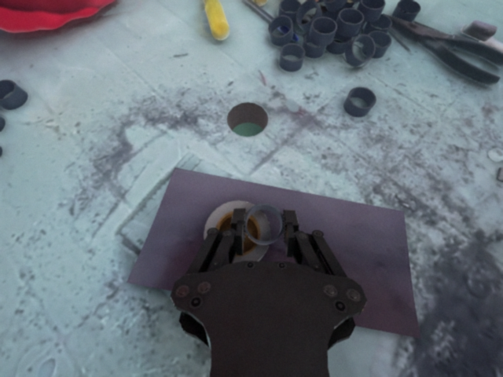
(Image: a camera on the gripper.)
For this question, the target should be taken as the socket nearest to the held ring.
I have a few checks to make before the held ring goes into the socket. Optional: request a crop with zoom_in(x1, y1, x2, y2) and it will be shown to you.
zoom_in(190, 170, 340, 320)
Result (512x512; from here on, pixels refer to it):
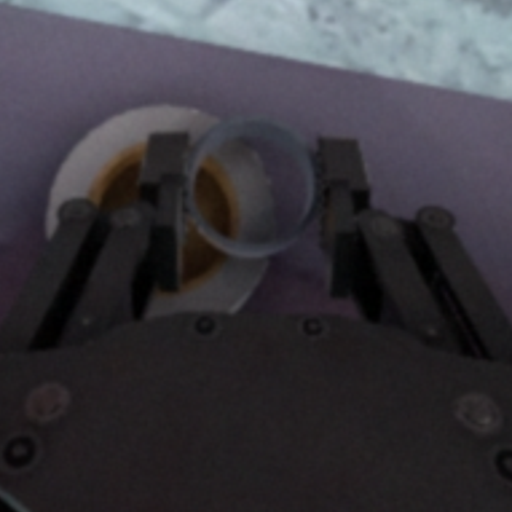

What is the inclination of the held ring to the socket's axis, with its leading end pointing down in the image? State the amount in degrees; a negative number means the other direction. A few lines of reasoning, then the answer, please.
Leading end at x=250, y=191
10 mm back along its center line: x=251, y=184
If it were straight, that would be at x=252, y=183
The difference has a component of 1.6 px down in the image
At about 4.53 px/mm, that's 1.6 / 4.53 = 0.4 mm
Its top leans asin(0.4 / 10) = 2° that way, so its leading end points up in the image
So: -2

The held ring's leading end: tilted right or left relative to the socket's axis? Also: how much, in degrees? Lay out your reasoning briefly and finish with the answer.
Leading end at x=250, y=191
10 mm back along its center line: x=251, y=184
If it were straight, that would be at x=252, y=183
The difference has a component of 0.7 px left
At about 4.57 px/mm, that's 0.7 / 4.57 = 0.2 mm
Its top leans asin(0.2 / 10) = 1° that way, so its leading end points right
So: right, 1°

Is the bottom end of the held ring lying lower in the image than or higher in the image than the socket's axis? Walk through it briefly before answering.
Leading end at x=250, y=191, socket at x=161, y=215
Gap along the axis ≈ 3.1 mm
Pushed straight in, it lands at x=249, y=194
Its miss has a component of 21.0 px up in the image
Scale that way ≈ 4.29 px/mm
Offset = 21.0 / 4.29 = 4.9 mm
So: higher

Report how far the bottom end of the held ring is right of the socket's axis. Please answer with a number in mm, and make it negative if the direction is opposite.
20.6

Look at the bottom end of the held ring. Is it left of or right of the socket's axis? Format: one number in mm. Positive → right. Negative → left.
20.6

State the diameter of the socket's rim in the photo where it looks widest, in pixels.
144 px

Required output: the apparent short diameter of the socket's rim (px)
140 px

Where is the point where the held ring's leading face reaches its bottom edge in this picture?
x=251, y=257

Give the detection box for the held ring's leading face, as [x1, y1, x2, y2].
[186, 129, 314, 257]

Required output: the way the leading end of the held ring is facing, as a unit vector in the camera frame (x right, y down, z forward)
[0.01, 0.31, 0.95]
